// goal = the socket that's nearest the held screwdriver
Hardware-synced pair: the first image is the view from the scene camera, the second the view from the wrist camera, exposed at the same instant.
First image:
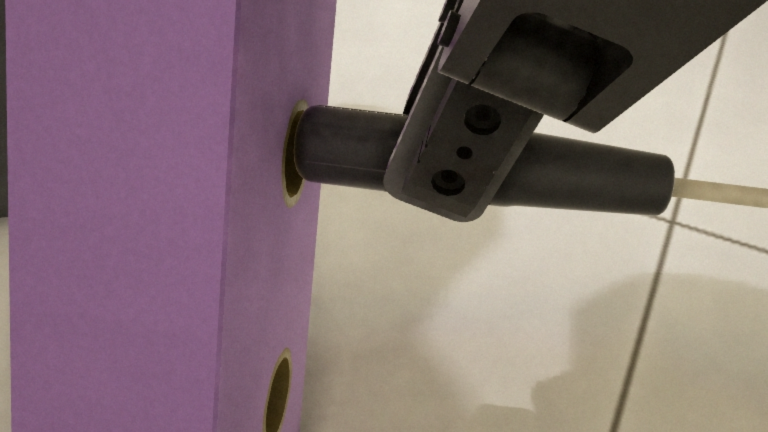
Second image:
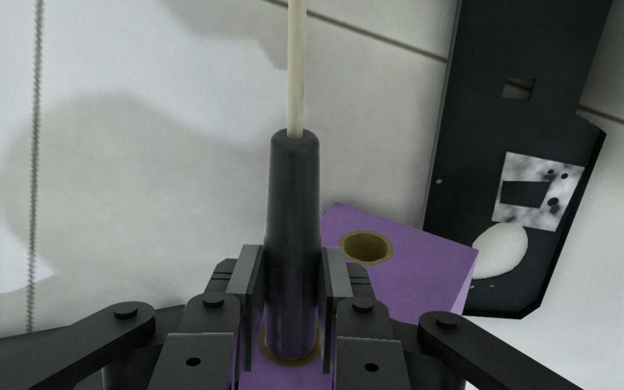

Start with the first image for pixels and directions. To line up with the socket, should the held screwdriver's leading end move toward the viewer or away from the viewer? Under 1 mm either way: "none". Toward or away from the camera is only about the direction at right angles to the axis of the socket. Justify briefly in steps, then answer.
The first image: leading end at [300, 141], socket at [297, 153]
The second image: leading end at [290, 343], socket at [292, 337]
Let g be the gap along the axis, d the offset away from the first image's camera, and s the offset downward in the first image
s ≈ -2.9 mm
In the first image it looks 0.4 mm out along the axis: 0.97 g + 0.24 d = 0.4
In the second image it looks -0.7 mm across the axis (right is positive): -0.77 d + 0.64 s = -0.7
Solving: g = 0.8 mm, d = -1.5 mm
Final answer: Away

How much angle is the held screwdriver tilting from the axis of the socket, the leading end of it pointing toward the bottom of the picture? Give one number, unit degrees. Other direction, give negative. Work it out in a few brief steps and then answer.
Leading end at [300, 141]
50 mm back along its center line: [518, 168]
If it were straight, that would be at [518, 168]
The difference has a component of 0.2 px toward the top of the picture
At about 4.51 px/mm, that's 0.2 / 4.51 = 0.0 mm
Its tail end leans asin(0.0 / 50) = 0° that way
Final answer: 0

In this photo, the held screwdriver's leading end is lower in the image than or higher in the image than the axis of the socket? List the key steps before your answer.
Leading end at [300, 141], socket at [297, 153]
Gap along the axis ≈ 0.8 mm
Pushed straight in, it lands at [297, 141]
Its miss has a component of 12.6 px toward the top of the picture
Scale that way ≈ 4.32 px/mm
Offset = 12.6 / 4.32 = 2.9 mm
Final answer: Higher

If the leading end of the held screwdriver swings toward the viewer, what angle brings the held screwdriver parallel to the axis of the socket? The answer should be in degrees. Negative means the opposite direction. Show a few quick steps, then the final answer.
If it were straight, the held screwdriver would be seen about 76° from end-on
It's seen about 76° from end-on
Its tail end leans 76 - 76 = 0°
Final answer: 0

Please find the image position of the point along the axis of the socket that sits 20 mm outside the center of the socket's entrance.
[381, 164]

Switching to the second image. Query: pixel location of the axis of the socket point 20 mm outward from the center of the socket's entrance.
[293, 297]

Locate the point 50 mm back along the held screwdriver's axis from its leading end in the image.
[292, 231]

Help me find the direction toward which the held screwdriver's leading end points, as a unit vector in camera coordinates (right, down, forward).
[-0.04, 0.84, 0.54]

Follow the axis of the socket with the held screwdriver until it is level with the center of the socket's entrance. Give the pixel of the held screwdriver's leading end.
[290, 344]

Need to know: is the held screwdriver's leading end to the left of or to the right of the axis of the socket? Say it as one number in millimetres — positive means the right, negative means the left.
-0.7

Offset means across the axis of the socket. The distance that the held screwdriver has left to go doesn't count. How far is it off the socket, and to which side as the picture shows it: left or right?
0.7 mm to the left
